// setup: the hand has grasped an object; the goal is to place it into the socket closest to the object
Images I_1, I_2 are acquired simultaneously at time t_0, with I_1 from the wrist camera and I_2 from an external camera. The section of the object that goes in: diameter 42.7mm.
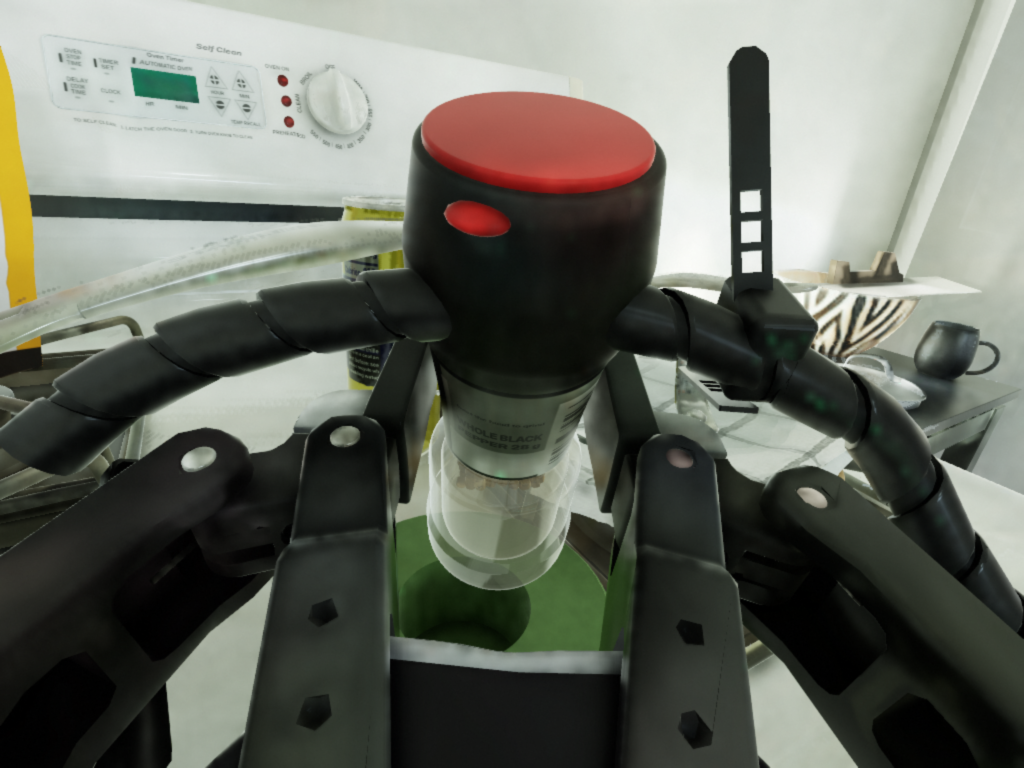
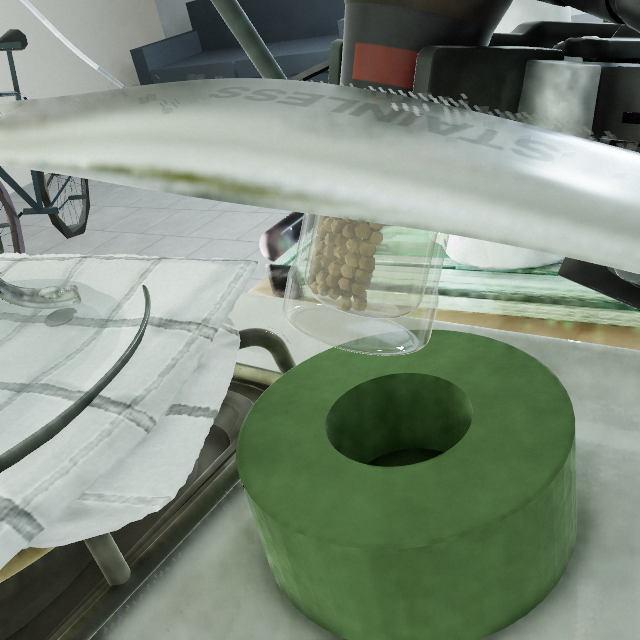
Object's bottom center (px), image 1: (497, 525)
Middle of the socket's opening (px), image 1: (464, 603)
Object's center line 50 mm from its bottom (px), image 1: (508, 426)
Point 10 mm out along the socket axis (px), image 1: (465, 579)
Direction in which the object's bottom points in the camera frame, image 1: [-0.07, 0.68, 0.73]
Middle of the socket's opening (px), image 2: (397, 415)
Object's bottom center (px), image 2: (354, 328)
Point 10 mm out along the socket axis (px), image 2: (392, 388)
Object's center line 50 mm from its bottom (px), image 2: (391, 151)
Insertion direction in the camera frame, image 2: [0.19, 0.86, 0.48]
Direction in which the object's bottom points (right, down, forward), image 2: [-0.18, 0.93, 0.31]
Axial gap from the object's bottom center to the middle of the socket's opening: 28.4 mm
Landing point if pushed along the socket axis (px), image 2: (370, 407)
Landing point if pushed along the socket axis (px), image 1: (491, 594)
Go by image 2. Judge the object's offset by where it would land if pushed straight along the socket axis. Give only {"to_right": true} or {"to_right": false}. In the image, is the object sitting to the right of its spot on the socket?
{"to_right": false}
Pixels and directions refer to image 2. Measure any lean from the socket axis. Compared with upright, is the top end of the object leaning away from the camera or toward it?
away
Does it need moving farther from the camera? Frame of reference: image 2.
No.
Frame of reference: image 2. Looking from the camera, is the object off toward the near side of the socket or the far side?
Far side
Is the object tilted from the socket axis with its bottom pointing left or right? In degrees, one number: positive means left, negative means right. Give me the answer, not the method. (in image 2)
22
